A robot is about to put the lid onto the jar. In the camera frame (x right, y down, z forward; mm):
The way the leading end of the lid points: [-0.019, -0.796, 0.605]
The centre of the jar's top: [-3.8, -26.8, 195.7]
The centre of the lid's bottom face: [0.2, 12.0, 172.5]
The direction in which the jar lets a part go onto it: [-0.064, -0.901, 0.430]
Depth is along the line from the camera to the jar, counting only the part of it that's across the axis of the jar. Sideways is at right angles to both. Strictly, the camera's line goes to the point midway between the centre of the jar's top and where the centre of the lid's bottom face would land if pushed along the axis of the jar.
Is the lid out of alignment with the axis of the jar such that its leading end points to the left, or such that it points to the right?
right
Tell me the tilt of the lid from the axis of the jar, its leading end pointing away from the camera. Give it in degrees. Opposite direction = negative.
12
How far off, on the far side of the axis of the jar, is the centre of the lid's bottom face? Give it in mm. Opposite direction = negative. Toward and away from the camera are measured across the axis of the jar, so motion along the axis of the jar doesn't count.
-4.2
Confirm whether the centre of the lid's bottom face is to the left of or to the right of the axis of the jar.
right
